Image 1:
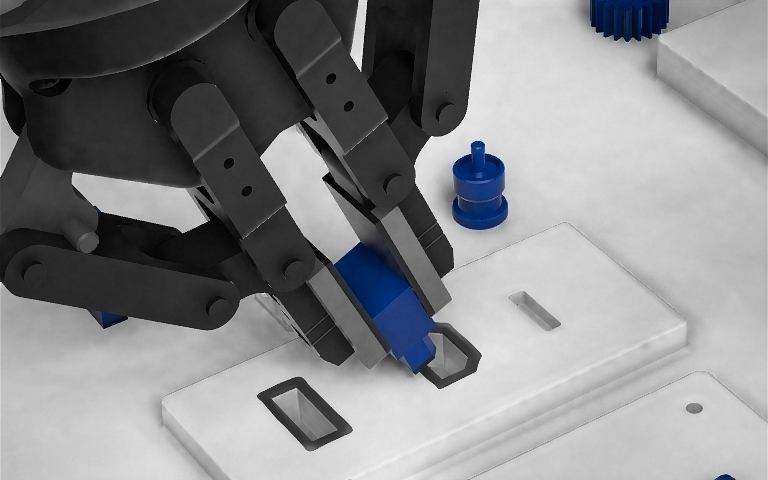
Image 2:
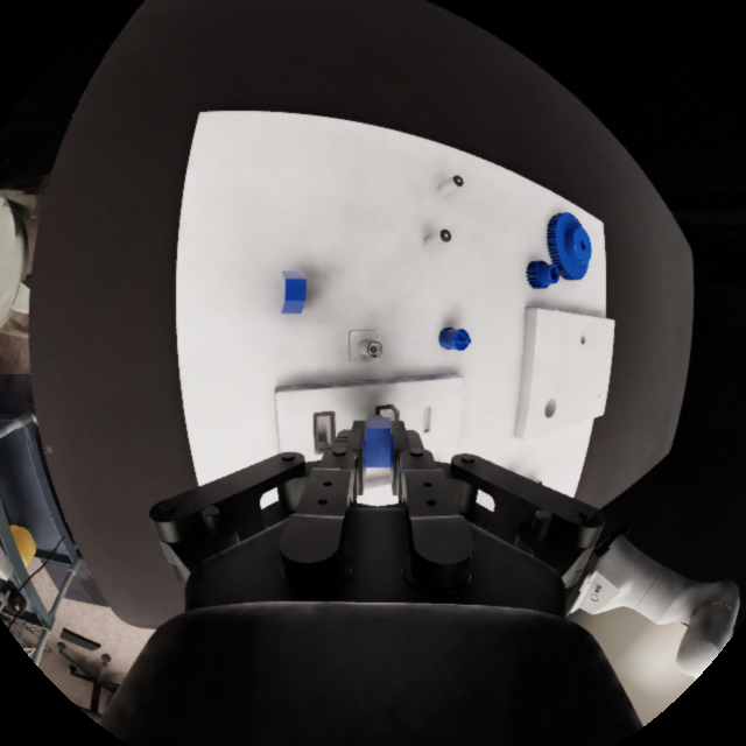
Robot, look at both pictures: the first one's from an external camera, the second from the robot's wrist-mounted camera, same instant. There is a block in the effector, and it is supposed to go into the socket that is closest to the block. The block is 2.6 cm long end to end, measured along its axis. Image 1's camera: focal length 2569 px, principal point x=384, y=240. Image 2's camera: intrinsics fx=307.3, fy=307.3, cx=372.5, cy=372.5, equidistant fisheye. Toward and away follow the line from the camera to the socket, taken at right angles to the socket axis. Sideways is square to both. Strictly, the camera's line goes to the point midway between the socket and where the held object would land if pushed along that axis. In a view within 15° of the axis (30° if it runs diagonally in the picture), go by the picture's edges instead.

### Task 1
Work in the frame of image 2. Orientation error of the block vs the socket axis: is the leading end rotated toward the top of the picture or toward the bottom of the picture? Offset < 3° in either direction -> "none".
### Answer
up
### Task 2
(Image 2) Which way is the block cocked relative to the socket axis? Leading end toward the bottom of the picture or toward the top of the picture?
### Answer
up
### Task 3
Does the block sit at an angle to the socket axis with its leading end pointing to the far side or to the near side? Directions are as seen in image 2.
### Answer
far side
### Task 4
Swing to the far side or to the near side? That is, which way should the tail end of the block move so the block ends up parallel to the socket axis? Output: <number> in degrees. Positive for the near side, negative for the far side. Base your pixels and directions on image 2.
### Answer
-17
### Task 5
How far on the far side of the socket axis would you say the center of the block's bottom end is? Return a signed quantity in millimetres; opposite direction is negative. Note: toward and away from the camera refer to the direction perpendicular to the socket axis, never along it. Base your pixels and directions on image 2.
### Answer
-5.8
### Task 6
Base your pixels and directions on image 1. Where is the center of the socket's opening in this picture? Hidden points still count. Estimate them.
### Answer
x=438, y=351
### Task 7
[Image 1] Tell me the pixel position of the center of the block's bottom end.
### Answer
x=408, y=345
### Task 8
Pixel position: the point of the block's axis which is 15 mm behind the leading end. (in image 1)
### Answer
x=384, y=308
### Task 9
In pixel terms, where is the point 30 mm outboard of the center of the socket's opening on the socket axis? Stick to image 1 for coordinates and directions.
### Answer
x=433, y=249
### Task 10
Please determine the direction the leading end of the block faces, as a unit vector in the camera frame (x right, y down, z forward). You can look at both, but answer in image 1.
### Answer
[0.38, 0.59, 0.71]
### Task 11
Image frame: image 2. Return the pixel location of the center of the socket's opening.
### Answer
x=387, y=424
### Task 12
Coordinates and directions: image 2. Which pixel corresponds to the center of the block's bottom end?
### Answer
x=378, y=428
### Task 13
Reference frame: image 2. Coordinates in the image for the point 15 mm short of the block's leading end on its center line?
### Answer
x=378, y=439
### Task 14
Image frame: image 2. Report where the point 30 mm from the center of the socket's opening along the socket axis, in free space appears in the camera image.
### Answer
x=412, y=444
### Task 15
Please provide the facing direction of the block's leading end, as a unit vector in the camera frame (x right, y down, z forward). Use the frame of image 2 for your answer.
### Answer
[0.03, -0.18, 0.98]
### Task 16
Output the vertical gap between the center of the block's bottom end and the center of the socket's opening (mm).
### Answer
5.2 mm
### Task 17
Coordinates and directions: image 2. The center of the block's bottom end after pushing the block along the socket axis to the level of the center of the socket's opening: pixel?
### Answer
x=375, y=425
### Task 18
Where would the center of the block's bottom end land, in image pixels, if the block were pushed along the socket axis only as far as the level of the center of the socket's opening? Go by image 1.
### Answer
x=409, y=362
